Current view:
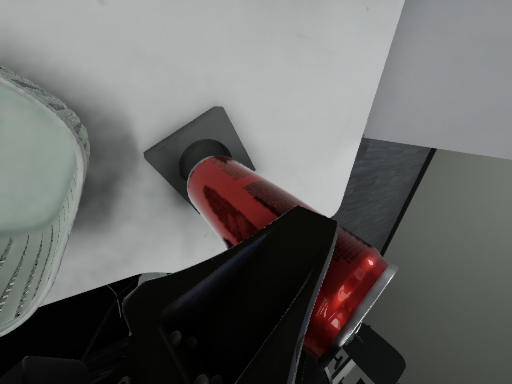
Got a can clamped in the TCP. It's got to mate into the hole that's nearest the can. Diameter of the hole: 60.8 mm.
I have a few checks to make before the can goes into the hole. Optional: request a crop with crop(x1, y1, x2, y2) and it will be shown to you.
crop(90, 84, 390, 384)
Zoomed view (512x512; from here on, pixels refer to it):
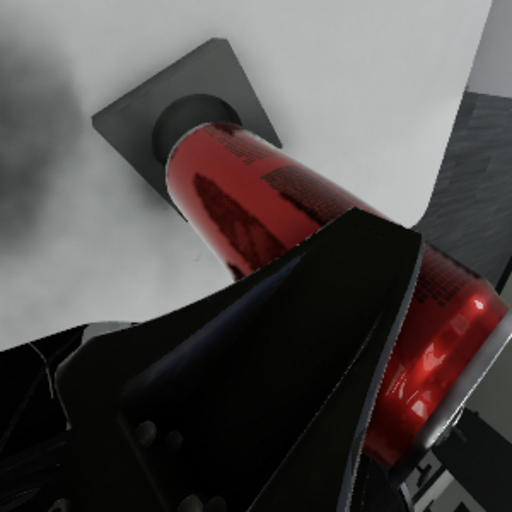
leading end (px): (211, 165)
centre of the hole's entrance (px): (201, 141)
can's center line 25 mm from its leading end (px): (231, 184)
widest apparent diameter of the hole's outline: 94 px
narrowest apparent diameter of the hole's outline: 89 px
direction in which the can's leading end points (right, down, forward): [-0.60, -0.45, 0.66]

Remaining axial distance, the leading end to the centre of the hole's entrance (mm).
Unclear at this size: roughly 20 to 42 mm. A closer look would settle it.
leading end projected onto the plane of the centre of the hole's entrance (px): (196, 150)
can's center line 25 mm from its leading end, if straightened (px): (227, 181)

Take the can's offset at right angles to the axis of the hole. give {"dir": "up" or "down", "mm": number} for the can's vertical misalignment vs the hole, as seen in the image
{"dir": "down", "mm": 5.5}

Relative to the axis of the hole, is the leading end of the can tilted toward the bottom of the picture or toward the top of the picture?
up

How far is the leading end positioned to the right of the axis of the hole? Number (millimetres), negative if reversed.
-4.2

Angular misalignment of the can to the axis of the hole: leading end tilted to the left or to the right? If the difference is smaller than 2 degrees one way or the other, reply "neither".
left
